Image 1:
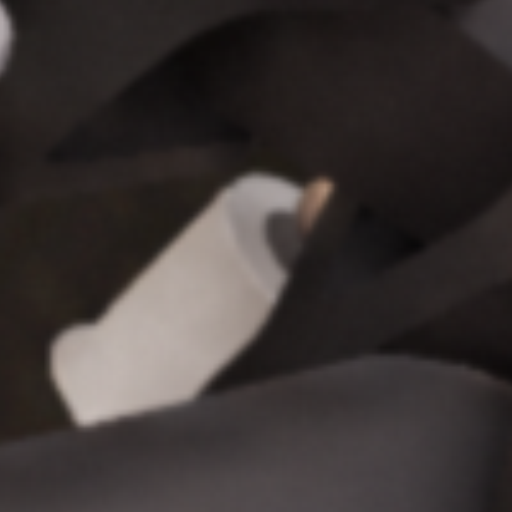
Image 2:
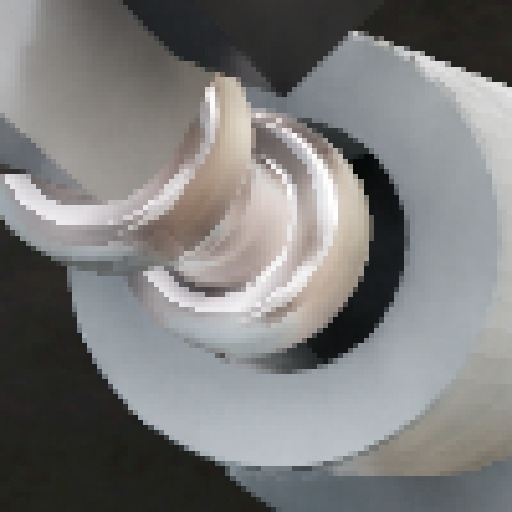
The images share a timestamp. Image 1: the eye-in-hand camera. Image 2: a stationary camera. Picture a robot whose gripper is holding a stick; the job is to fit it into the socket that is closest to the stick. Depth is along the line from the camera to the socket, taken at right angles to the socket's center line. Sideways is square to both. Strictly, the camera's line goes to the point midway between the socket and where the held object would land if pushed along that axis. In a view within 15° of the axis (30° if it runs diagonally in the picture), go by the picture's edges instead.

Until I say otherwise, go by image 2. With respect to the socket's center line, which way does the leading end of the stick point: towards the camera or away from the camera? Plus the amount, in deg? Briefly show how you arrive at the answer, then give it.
Leading end at [263, 245]
10 mm back along its center line: [188, 194]
If it were straight, that would be at [199, 233]
The difference has a component of 20.2 px away from the camera
At about 21.09 px/mm, that's 20.2 / 21.09 = 1.0 mm
Its back end leans asin(1.0 / 10) = 6° that way, so its leading end points towards the camera
=> towards, 6 degrees

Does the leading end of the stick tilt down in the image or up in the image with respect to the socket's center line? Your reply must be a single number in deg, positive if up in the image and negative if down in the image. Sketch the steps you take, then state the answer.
Leading end at [263, 245]
10 mm back along its center line: [188, 194]
If it were straight, that would be at [199, 233]
The difference has a component of 36.2 px up in the image
At about 21.79 px/mm, that's 36.2 / 21.79 = 1.7 mm
Its back end leans asin(1.7 / 10) = 10° that way, so its leading end points down in the image
=> -10
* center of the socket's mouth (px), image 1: [312, 258]
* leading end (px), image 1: [329, 243]
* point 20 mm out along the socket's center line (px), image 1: [449, 128]
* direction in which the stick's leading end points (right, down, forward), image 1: [-0.75, 0.46, 0.48]
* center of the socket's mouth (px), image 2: [283, 245]
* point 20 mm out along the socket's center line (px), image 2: [153, 220]
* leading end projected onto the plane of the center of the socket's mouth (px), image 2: [277, 248]
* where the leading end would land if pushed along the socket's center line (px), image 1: [314, 258]

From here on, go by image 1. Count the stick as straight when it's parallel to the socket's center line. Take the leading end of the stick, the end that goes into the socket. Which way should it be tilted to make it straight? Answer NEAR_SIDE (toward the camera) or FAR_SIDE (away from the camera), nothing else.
NEAR_SIDE
